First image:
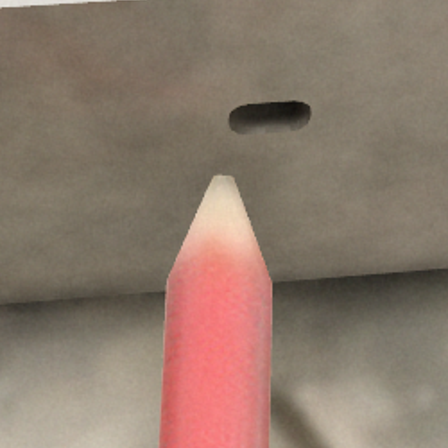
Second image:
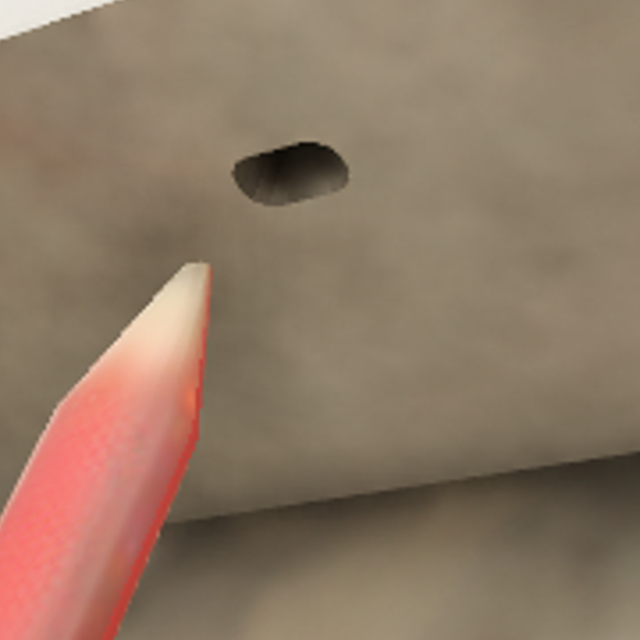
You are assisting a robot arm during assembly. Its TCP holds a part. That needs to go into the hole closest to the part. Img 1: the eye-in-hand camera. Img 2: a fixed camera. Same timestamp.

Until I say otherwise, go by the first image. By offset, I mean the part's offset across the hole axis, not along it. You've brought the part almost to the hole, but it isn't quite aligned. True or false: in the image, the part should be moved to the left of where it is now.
False

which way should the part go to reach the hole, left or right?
right

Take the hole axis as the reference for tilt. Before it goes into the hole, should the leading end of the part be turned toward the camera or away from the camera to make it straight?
away

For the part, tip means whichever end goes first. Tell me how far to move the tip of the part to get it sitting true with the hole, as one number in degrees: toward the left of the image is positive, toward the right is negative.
8°

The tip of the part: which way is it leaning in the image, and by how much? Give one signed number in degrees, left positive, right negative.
-8°

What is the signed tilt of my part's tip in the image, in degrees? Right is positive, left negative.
8°
